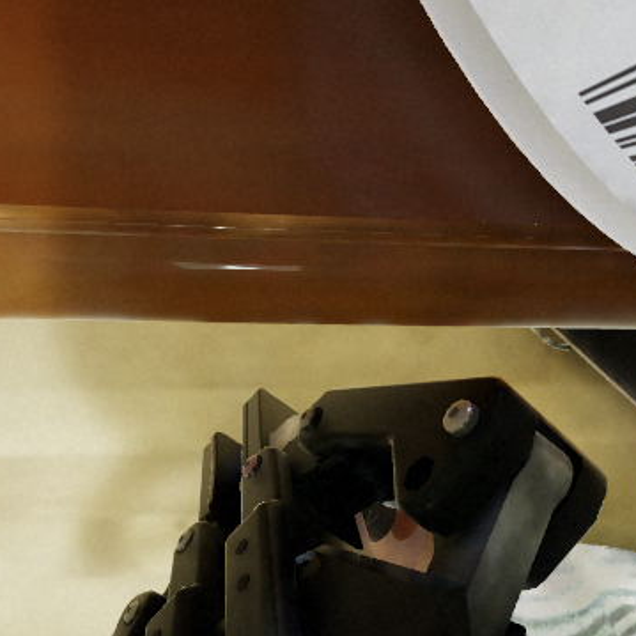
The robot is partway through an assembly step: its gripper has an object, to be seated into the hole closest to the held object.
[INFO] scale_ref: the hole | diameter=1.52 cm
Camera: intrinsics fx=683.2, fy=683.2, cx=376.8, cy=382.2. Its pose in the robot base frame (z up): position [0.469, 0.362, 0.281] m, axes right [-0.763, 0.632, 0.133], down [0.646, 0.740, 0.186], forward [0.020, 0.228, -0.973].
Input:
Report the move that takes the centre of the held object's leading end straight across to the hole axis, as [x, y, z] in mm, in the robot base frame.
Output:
[-5.1, -1.6, 2.0]
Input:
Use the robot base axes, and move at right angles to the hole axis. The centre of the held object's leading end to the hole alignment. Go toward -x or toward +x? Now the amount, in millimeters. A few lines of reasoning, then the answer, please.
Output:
Move toward the bottom of the picture ≈ -4.4 mm, along [0.85, 0.44, 0.30]
Move further from the camera ≈ -3.6 mm, along [0.38, -0.10, -0.92]
x: -4.4 × 0.85 + -3.6 × 0.38 = -5.1 mm
Answer: -x, 5.1 mm
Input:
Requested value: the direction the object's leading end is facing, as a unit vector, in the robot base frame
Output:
[-0.19, 0.96, -0.19]
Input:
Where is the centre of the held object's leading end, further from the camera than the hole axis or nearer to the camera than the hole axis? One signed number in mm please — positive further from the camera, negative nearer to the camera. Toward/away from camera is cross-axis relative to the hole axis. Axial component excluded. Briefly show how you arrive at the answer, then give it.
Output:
Leading end at [385, 524], hole at [405, 516]
Gap along the axis ≈ 3.9 mm
Pushed straight in, it lands at [395, 527]
Its miss has a component of 6.3 px further from the camera
Scale that way ≈ 1.75 px/mm
Offset = 6.3 / 1.75 = 3.6 mm
Answer: 3.6
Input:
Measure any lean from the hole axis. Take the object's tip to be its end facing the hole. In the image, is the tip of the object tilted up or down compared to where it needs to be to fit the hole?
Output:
down
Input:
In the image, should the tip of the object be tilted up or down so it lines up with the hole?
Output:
up
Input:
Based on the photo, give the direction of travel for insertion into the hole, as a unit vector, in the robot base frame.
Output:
[-0.37, 0.89, -0.25]
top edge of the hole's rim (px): [413, 492]
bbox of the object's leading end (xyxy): [370, 504, 400, 544]
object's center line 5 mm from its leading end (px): [373, 516]
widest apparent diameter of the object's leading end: 45 px
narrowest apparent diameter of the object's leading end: 23 px
